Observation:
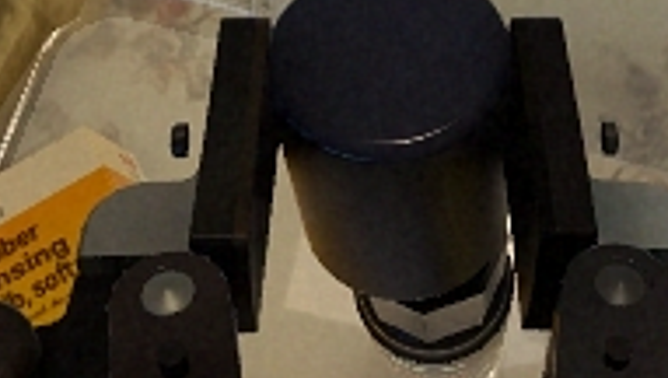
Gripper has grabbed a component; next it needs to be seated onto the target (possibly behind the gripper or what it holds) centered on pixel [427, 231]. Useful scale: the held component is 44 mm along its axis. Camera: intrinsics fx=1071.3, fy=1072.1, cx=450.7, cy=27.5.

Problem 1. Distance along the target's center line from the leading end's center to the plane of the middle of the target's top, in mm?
Unclear when looking along the axis: probably 5 to 26 mm. A look from the side would help.
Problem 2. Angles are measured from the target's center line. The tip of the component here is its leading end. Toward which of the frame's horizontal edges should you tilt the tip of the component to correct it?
Toward the top edge
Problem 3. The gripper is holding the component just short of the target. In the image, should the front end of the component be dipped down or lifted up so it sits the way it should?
up
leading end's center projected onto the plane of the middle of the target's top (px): [409, 221]
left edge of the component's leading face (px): [302, 204]
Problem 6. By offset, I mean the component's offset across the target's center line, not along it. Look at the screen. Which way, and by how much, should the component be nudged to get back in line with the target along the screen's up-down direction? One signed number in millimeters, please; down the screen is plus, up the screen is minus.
+2 mm
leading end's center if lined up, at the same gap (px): [425, 214]
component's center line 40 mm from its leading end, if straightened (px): [390, 124]
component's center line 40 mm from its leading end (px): [388, 63]
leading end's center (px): [405, 203]
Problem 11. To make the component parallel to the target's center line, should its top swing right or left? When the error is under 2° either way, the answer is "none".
none
